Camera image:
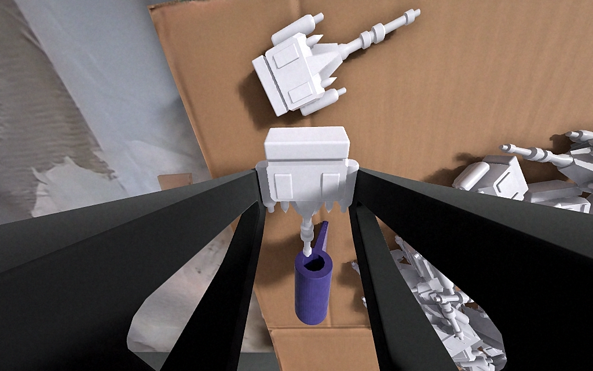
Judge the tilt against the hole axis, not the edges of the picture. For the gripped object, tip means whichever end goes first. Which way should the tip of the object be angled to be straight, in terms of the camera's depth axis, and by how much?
Toward the camera, 10°

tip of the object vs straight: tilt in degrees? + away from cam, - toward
+10°

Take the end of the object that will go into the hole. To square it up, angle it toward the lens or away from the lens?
Toward the lens

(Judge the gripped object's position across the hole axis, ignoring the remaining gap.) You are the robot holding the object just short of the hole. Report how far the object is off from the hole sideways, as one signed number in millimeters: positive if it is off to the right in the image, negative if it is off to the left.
-3.4 mm

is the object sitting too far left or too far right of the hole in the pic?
too far left
